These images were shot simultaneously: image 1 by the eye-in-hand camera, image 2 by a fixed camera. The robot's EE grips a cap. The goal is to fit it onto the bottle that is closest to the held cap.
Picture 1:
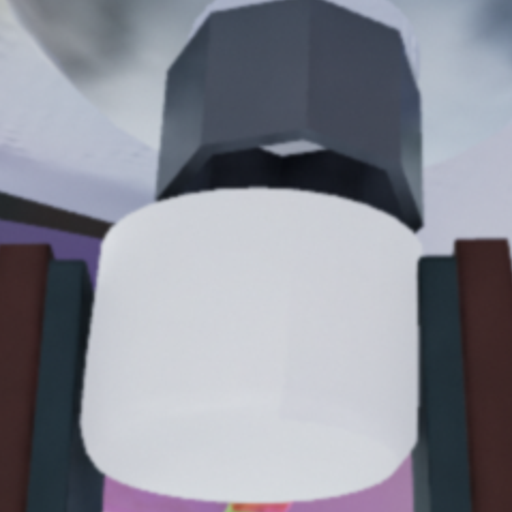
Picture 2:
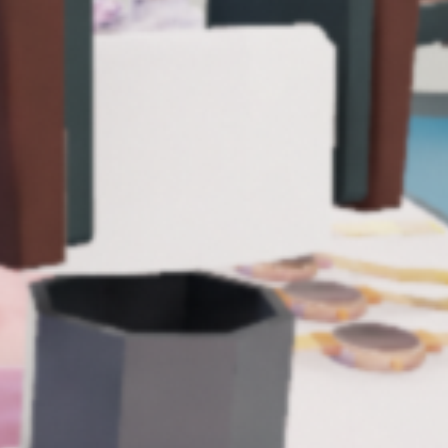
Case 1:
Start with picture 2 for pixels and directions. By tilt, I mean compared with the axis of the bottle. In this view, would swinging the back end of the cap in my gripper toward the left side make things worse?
Yes

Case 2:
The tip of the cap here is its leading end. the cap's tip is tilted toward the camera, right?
yes

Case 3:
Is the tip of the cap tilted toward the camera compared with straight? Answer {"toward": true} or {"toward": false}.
{"toward": true}

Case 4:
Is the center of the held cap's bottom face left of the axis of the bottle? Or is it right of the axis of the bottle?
right

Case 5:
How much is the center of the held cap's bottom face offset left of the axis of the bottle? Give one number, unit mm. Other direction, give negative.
-0.7

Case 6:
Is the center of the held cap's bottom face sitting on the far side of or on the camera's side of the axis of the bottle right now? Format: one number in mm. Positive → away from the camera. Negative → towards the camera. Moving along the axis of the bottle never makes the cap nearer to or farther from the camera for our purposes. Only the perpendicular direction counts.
3.1

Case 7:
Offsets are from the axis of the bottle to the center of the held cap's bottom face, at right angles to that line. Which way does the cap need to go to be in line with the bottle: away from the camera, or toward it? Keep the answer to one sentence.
It needs to go toward the camera.

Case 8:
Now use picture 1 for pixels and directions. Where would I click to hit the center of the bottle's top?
[291, 213]

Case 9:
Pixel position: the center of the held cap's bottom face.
[261, 258]

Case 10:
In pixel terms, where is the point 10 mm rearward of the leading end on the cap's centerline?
[259, 366]

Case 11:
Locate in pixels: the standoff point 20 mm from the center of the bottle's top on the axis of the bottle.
[284, 414]

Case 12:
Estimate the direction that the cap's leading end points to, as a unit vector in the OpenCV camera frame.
[0.02, -0.92, 0.39]

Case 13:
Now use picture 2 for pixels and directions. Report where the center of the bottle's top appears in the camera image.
[160, 300]

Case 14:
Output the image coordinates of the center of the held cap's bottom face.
[171, 252]

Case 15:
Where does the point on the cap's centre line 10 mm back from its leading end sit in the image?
[163, 137]

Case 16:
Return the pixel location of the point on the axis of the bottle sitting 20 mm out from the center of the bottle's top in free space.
[176, 68]

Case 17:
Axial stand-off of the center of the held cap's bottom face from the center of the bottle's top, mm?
3.5 mm

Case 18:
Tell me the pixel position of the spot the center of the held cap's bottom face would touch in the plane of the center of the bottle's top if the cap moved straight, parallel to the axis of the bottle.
[168, 291]

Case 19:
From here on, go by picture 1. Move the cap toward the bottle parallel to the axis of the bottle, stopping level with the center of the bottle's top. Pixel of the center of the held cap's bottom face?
[263, 226]

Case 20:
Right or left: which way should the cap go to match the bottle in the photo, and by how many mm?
Right, 2.4 mm

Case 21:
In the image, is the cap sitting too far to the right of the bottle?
No
